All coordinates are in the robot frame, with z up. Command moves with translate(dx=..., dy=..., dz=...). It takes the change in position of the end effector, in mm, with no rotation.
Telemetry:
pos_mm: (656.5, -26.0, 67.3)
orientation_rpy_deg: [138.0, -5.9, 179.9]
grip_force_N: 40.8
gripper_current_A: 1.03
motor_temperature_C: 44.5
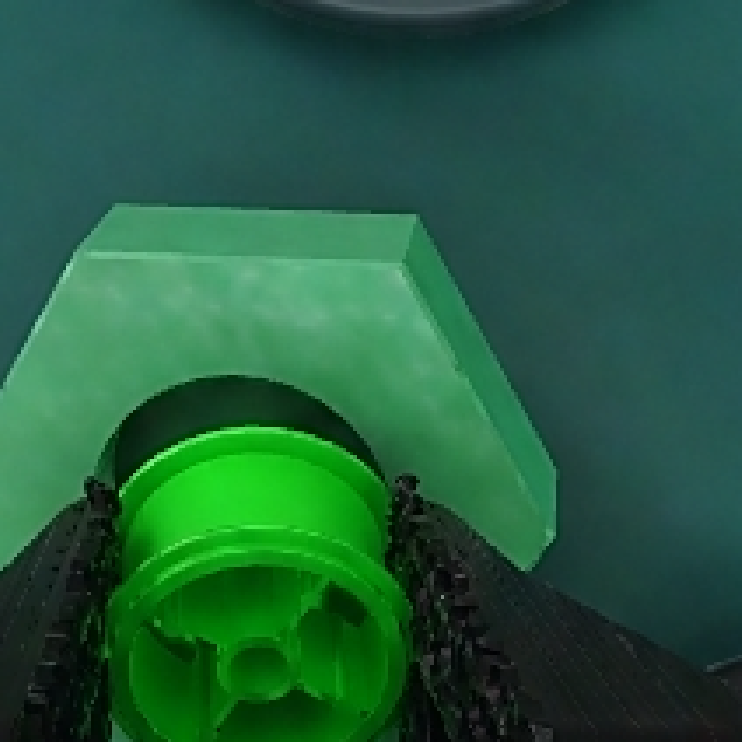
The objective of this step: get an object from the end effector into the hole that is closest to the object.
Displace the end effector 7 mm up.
translate(dx=0.0, dy=0.0, dz=7.0)
